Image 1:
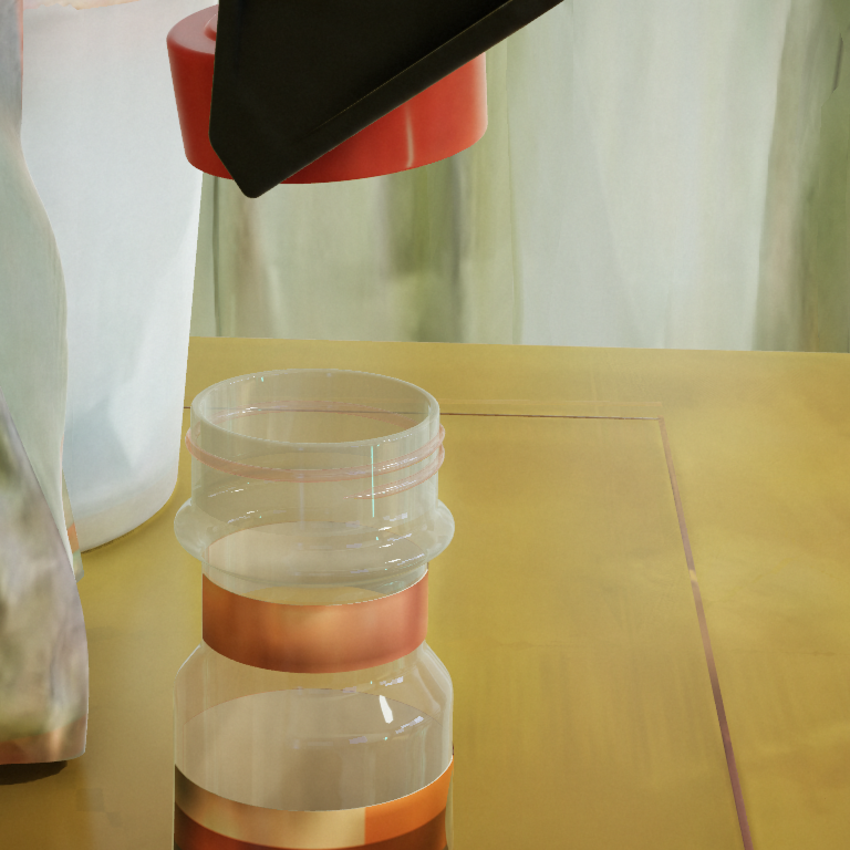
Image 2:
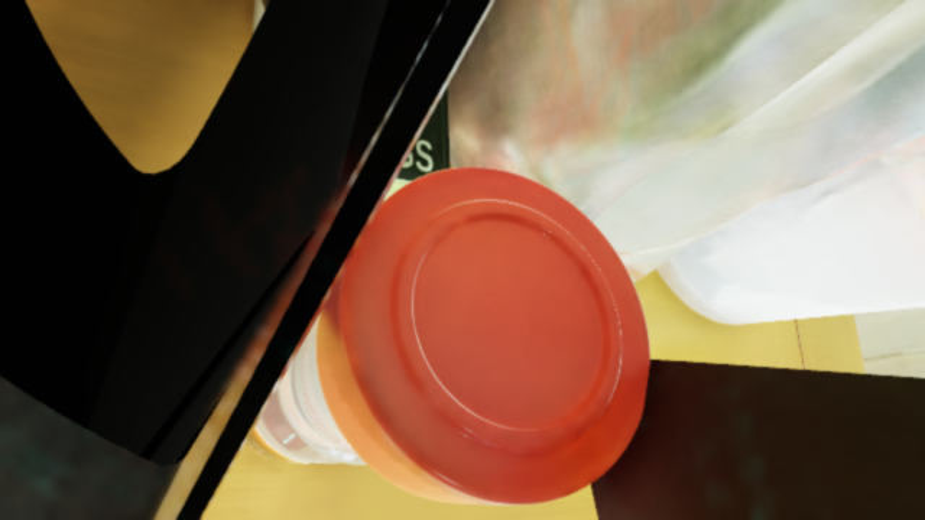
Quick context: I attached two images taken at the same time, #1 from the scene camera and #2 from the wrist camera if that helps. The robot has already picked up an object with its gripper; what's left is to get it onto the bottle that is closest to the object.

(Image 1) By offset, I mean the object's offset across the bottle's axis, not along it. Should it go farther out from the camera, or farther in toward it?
Farther out from the camera, 9.1 mm.

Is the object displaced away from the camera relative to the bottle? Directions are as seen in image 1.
No

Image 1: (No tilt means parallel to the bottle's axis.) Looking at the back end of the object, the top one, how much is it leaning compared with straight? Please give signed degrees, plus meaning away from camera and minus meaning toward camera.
-3°

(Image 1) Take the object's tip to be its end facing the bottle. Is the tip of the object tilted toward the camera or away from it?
away

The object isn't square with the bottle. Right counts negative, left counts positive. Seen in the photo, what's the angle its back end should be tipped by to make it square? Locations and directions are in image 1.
-6°

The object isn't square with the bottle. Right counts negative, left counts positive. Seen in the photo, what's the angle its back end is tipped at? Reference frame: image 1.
6°
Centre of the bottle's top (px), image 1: (315, 404)
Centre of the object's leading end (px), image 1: (336, 138)
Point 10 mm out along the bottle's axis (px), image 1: (315, 350)
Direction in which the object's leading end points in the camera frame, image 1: [0.09, 0.92, 0.37]
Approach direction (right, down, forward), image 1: [-0.02, 0.95, 0.32]
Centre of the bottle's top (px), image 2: (397, 364)
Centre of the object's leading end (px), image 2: (458, 350)
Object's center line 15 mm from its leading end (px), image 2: (497, 327)
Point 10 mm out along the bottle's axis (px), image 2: (412, 359)
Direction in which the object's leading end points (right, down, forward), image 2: [-0.42, 0.37, 0.83]
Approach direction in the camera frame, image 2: [-0.48, 0.26, 0.84]
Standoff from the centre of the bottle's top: 50.0 mm
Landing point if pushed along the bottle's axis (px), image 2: (363, 377)
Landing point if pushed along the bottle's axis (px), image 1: (333, 420)
